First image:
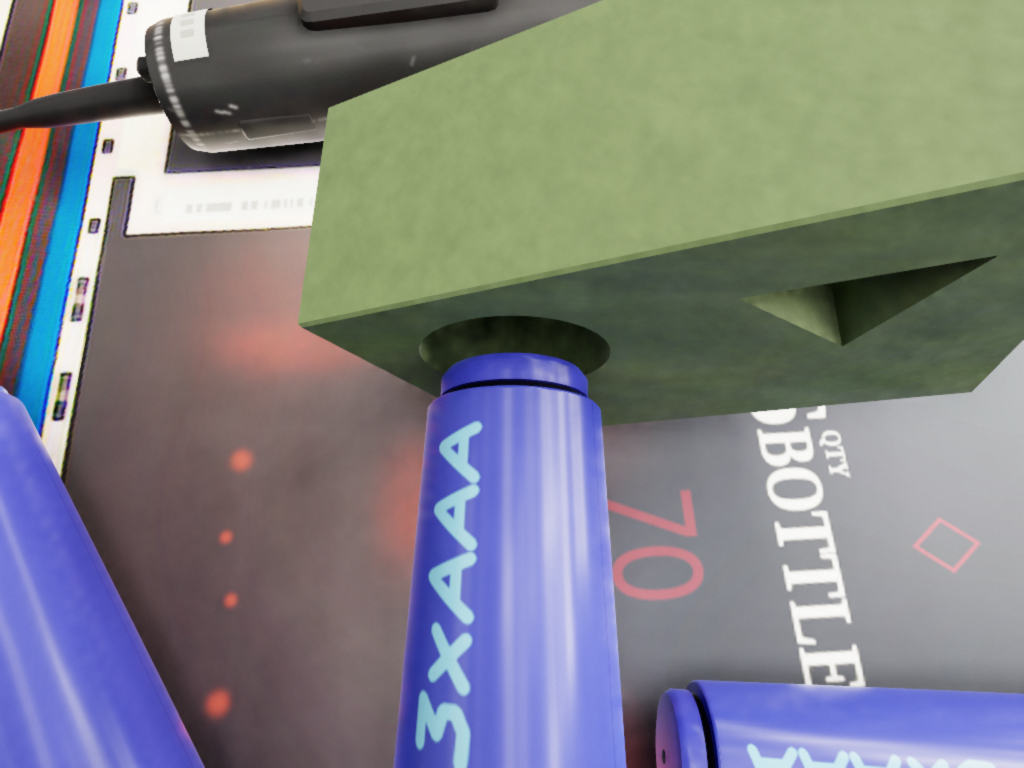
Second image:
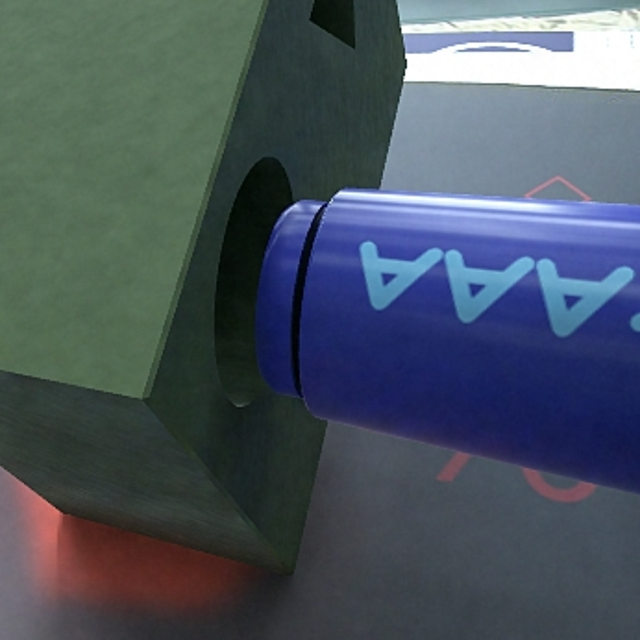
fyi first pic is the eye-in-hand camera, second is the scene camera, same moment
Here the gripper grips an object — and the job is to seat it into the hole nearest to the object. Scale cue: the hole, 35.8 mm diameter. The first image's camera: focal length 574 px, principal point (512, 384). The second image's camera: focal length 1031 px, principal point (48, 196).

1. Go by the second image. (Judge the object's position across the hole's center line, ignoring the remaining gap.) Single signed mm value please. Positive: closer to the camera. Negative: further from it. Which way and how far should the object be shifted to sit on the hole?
1.3

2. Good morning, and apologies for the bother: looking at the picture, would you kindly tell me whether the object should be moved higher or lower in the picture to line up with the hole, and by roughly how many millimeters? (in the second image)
Higher, by 1.5 mm

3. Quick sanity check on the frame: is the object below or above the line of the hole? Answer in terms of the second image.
Below

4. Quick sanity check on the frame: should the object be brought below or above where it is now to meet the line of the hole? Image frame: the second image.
Above
